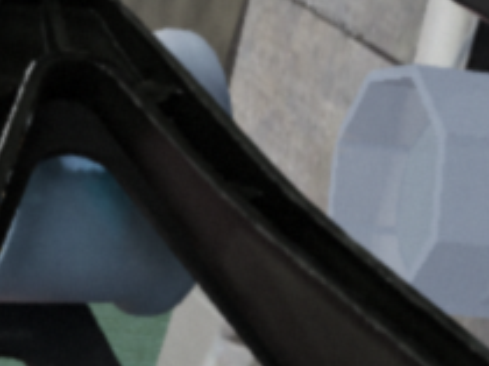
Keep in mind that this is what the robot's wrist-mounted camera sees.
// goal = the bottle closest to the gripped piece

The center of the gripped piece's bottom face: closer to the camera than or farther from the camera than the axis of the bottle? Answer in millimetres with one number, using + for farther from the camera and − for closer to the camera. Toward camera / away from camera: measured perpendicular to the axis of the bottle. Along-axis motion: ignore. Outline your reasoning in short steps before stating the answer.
Leading end at [159, 172], bottle at [380, 183]
Gap along the axis ≈ 22.7 mm
Pushed straight on, it lands at [341, 196]
Its miss has a component of 36.9 px farther from the camera
Scale that way ≈ 3.92 px/mm
Offset = 36.9 / 3.92 = 9.4 mm
Final answer: 9.4
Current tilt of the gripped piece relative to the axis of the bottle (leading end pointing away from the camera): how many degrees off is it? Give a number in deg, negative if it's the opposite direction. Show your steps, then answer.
If it were straight, the gripped piece would be seen about 72° from end-on
It's seen about 65° from end-on
Its tail end leans 72 - 65 = 7° closer to the camera, so its leading end points farther from the camera
Final answer: 7
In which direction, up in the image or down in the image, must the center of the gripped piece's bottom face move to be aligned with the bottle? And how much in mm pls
up, 2.0 mm
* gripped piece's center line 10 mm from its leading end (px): [79, 162]
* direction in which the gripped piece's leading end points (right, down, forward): [0.93, 0.13, 0.36]
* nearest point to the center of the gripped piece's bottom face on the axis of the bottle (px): [188, 158]
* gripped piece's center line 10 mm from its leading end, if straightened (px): [75, 161]
